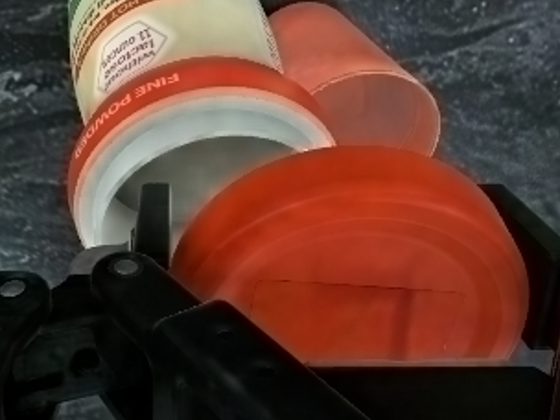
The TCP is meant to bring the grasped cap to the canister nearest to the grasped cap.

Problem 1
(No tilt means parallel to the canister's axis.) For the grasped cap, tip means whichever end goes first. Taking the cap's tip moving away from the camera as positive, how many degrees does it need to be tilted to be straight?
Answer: -7.4°

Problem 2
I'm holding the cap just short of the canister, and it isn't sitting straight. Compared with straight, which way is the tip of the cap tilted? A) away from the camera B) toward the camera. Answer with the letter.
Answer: A

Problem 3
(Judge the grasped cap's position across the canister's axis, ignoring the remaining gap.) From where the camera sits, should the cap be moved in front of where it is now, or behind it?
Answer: behind

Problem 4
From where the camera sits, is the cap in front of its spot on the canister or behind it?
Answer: in front

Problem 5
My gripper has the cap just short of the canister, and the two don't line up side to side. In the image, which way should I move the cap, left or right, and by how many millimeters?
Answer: Left, 22 mm

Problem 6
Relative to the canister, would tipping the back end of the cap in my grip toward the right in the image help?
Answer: Yes

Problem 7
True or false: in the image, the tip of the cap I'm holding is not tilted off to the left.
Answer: True

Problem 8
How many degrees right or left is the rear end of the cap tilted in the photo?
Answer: 6.7° left.
